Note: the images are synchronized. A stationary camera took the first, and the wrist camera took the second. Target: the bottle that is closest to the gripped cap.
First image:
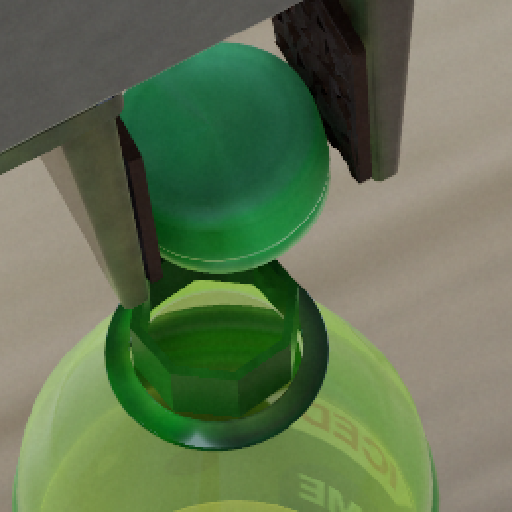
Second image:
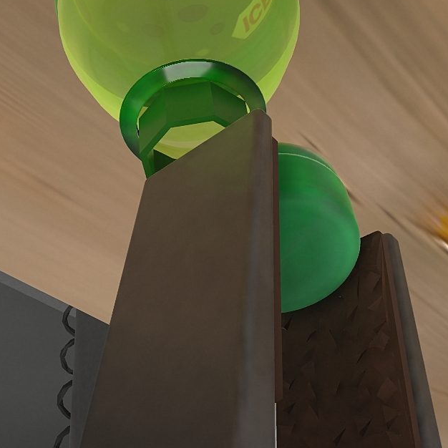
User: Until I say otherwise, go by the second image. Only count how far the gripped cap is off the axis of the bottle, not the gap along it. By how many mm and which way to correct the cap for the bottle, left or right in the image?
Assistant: 11.8 mm left
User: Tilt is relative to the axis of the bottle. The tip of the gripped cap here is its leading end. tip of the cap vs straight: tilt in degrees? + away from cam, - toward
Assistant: +7.1°
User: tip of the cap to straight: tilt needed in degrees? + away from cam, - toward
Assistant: -7.1°
